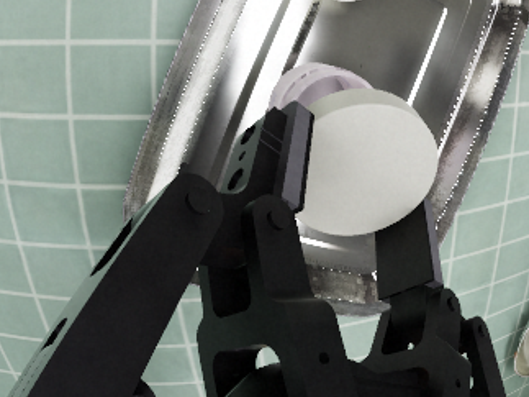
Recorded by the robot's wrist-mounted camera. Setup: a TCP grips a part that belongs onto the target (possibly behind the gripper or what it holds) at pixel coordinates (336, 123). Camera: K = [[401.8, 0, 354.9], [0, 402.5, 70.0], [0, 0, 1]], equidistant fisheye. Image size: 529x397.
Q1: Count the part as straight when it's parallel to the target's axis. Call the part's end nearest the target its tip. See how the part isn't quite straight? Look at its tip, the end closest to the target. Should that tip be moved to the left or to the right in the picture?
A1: Left
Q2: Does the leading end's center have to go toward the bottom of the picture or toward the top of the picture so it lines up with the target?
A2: up
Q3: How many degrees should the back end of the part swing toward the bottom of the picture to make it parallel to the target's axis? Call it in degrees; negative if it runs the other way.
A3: -17
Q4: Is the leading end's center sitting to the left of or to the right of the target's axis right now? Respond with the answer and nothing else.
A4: left
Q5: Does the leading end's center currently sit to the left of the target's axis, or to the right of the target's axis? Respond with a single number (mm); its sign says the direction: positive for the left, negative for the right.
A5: 6.9
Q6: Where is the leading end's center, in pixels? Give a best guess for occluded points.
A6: [354, 158]
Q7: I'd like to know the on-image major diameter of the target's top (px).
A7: 103
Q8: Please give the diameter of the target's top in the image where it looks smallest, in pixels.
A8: 95
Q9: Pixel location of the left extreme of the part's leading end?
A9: [277, 159]
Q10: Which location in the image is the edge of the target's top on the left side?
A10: [285, 127]
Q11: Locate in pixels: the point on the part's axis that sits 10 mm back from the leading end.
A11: [360, 175]
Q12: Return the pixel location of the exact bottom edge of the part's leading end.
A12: [349, 214]
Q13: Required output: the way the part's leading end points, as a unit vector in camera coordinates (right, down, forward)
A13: [-0.21, -0.37, 0.90]
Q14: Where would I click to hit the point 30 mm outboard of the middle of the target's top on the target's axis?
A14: [363, 139]
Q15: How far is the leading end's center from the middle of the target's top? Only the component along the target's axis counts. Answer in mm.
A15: 38.8 mm
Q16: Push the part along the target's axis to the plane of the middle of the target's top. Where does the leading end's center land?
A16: [321, 132]
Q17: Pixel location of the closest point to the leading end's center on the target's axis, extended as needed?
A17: [372, 145]
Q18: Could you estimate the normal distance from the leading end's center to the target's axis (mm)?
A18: 7.9
